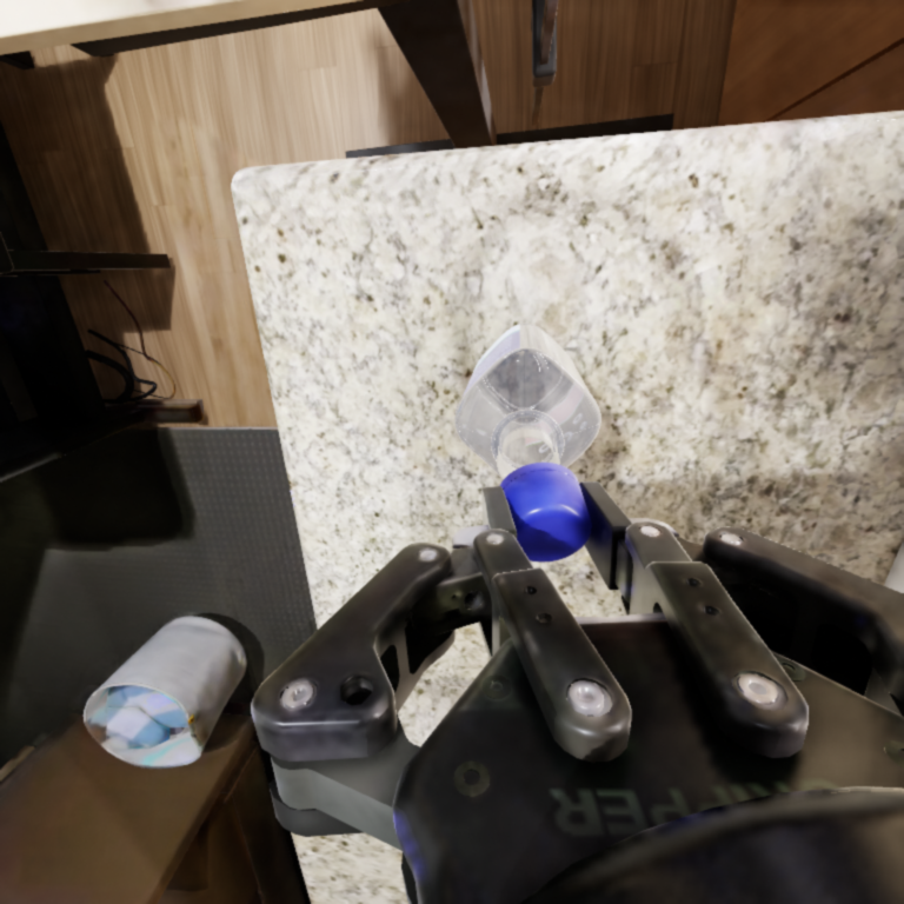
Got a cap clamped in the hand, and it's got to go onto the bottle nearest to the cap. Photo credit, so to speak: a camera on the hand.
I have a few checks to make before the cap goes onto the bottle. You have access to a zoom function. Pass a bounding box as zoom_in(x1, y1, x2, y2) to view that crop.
zoom_in(460, 400, 610, 550)
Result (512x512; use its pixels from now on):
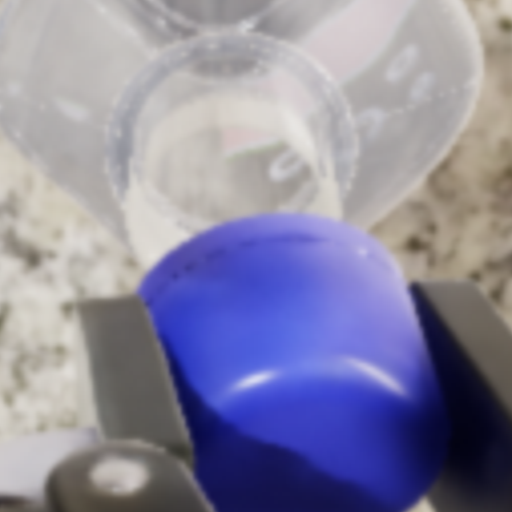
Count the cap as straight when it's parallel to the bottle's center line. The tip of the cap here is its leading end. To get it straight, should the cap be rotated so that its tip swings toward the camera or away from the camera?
Away from the camera
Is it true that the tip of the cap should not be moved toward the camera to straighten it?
Yes
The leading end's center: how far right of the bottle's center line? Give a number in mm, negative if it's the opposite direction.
+3.0
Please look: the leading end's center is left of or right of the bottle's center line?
Right
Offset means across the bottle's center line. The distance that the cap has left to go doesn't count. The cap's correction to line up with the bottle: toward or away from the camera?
Toward
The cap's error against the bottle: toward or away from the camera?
Away
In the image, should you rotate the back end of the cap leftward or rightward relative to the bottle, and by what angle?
Leftward, 7.0°
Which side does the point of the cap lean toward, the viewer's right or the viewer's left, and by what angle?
The viewer's left, 7.0°
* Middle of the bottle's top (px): [232, 214]
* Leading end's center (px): [265, 316]
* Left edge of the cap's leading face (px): [126, 335]
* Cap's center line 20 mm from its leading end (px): [300, 458]
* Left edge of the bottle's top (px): [124, 220]
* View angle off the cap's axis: 46.1°
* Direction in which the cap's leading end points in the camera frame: [-0.03, -0.64, 0.77]
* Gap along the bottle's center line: 16.7 mm
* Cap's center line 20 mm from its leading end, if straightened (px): [272, 410]
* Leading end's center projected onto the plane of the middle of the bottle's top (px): [259, 253]
